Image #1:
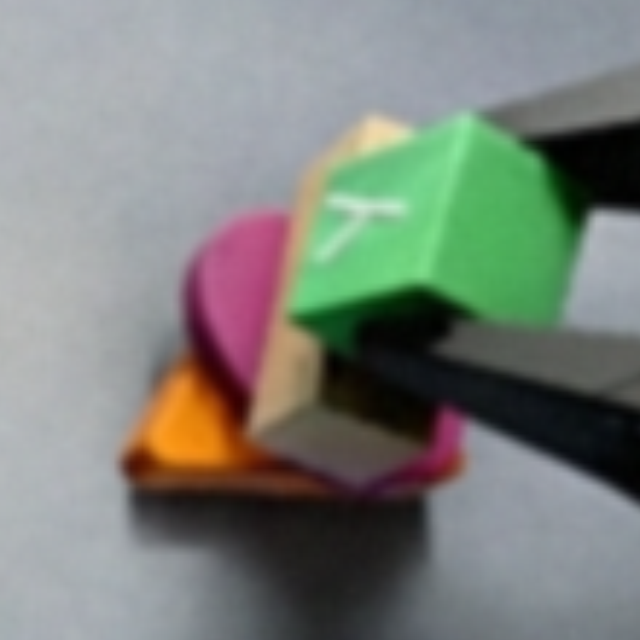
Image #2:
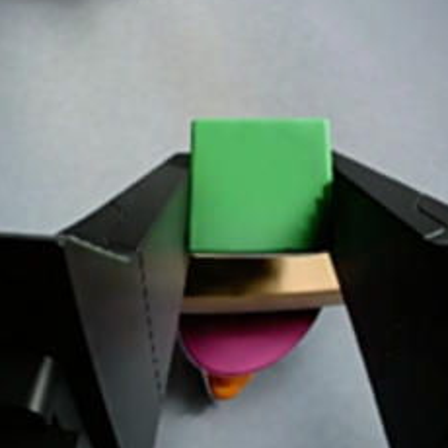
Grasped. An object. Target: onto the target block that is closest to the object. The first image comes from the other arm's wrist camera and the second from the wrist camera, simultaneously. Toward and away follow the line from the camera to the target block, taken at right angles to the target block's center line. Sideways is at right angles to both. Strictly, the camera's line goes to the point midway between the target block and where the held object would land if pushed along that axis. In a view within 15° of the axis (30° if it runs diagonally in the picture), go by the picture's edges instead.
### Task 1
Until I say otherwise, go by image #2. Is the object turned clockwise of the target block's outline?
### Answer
Yes.

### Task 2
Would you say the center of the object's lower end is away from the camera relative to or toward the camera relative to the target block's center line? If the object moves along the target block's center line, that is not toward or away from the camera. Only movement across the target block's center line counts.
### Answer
away

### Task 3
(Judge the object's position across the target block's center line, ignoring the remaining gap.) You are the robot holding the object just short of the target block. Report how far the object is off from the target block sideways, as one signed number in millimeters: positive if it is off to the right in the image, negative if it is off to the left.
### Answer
-12 mm

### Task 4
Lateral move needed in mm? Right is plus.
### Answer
12 mm

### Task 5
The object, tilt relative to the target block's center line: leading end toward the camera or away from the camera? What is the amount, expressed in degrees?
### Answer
away, 17.7°

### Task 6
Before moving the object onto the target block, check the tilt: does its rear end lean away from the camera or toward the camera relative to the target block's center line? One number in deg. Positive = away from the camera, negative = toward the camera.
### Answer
-17.7

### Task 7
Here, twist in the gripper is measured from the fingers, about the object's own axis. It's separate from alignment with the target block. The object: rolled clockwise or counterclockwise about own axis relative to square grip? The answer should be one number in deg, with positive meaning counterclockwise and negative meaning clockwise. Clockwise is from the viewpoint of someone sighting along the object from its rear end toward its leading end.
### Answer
-1.6
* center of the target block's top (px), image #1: [403, 278]
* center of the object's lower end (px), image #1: [366, 279]
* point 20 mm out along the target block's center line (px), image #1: [482, 226]
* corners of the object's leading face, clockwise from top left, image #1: [327, 163], [449, 236], [404, 391], [279, 322]
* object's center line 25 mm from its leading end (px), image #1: [506, 239]
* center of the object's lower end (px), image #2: [252, 202]
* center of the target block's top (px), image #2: [281, 254]
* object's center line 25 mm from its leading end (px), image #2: [260, 185]
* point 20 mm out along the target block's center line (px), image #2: [297, 224]
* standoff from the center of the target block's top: 9 mm
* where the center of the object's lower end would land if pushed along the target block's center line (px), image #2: [248, 217]
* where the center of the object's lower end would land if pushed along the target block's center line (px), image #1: [334, 301]
